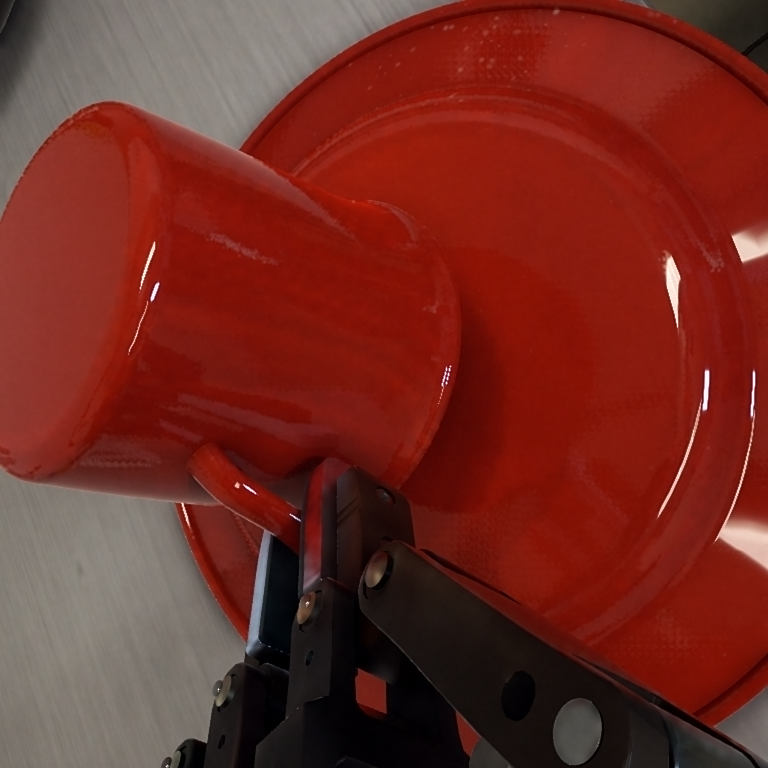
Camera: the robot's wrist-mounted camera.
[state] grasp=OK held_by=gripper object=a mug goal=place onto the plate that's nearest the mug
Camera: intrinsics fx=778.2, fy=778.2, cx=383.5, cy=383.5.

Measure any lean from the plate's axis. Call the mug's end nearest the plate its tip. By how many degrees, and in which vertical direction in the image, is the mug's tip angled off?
6° down
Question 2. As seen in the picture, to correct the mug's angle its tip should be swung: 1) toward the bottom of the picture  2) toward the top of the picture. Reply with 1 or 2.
2
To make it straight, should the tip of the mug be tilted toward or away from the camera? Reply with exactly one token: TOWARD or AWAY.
AWAY
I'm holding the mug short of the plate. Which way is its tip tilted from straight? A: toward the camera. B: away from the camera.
A
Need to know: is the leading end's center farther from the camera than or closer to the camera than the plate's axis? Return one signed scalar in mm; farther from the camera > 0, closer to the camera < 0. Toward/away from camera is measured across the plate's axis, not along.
+6.3
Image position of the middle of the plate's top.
(413, 374)
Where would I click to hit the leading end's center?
(332, 363)
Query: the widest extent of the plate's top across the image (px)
453 px
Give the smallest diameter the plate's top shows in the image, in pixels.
403 px
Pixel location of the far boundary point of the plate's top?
(240, 350)
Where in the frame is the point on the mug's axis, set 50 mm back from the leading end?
(176, 319)
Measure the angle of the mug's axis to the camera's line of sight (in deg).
48°
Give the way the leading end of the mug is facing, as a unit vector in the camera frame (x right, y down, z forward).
[0.67, 0.18, 0.71]
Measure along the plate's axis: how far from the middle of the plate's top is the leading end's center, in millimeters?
36.4 mm
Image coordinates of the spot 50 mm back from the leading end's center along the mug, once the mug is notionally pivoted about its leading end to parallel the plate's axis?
(206, 346)
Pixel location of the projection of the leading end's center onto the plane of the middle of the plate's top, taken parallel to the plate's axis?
(395, 372)
